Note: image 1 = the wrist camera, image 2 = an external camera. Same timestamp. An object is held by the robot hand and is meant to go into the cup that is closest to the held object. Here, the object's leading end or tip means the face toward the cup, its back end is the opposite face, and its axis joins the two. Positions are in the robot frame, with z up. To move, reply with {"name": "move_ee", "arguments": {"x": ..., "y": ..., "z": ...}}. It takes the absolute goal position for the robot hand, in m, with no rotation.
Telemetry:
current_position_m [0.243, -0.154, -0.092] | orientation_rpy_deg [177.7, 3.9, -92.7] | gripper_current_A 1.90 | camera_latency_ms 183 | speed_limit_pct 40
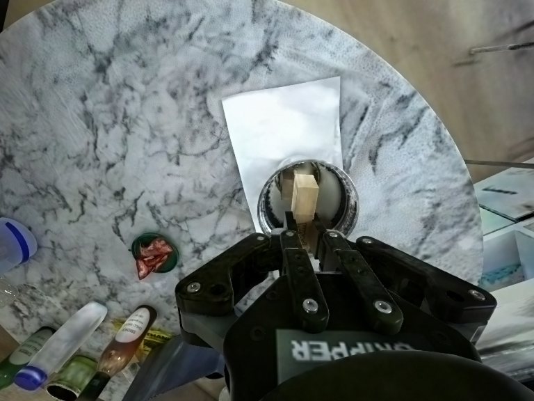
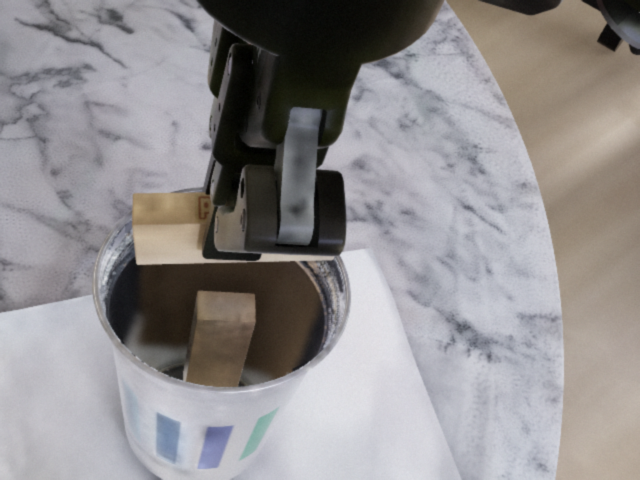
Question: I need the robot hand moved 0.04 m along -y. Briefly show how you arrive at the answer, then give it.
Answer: Now at [0.243, -0.154, -0.092]
Move by [0.000, -0.040, 0.000]
x: 0.243 + 0.000 = 0.243
y: -0.154 - 0.040 = -0.194
z: -0.092 + 0.000 = -0.092
So: {"name": "move_ee", "arguments": {"x": 0.243, "y": -0.194, "z": -0.092}}
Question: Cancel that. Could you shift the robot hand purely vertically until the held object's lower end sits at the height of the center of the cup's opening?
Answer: {"name": "move_ee", "arguments": {"x": 0.243, "y": -0.154, "z": -0.103}}
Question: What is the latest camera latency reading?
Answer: 183 ms
